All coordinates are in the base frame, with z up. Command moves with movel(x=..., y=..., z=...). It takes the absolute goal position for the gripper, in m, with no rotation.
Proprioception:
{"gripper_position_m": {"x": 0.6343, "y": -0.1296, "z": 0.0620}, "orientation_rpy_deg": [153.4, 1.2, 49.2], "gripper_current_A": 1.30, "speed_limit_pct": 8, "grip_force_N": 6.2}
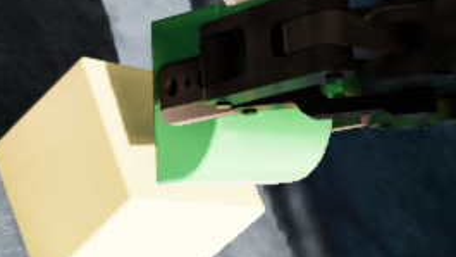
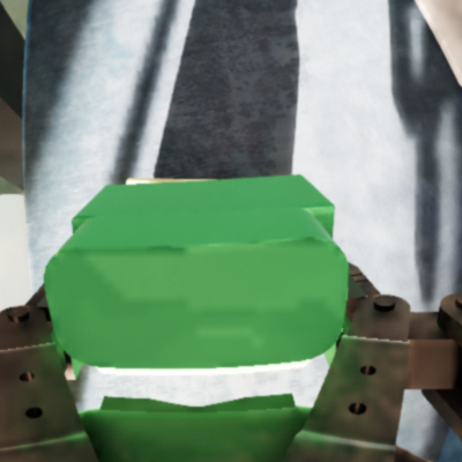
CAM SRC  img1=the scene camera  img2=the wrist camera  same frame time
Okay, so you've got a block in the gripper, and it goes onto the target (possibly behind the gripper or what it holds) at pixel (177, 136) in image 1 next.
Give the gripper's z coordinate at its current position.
0.0620
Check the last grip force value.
6.2 N
